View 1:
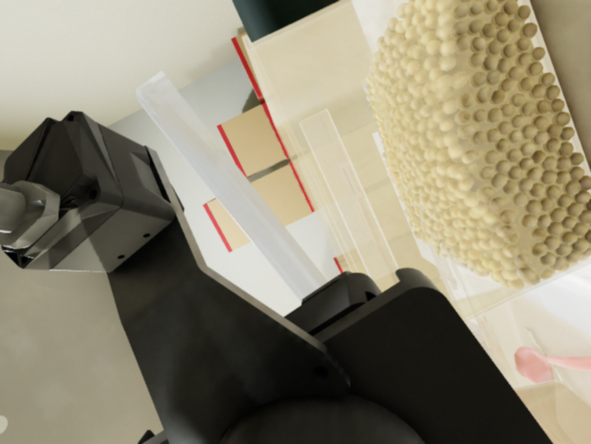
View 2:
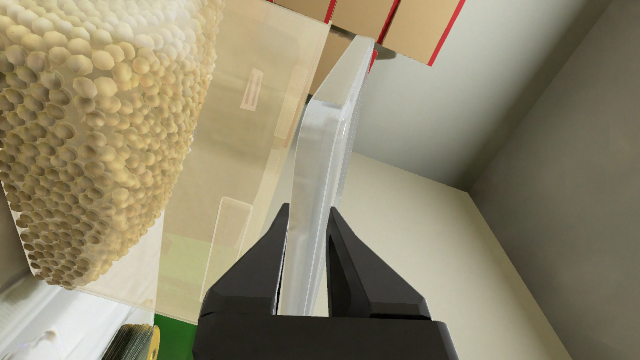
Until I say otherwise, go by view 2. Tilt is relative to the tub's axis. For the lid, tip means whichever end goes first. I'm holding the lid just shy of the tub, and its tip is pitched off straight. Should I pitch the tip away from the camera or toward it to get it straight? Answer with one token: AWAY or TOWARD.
TOWARD
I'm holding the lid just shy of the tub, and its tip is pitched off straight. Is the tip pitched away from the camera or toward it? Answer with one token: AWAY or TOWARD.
AWAY
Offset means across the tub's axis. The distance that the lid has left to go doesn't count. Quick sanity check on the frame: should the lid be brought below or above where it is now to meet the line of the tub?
Above
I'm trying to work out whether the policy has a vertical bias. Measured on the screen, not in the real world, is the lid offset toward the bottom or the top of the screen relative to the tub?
Bottom
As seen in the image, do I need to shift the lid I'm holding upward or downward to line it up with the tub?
upward
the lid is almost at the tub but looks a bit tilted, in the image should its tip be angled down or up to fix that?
its tip should be angled up.
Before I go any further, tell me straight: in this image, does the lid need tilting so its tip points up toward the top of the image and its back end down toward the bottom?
Yes
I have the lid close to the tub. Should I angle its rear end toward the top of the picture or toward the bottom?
Bottom
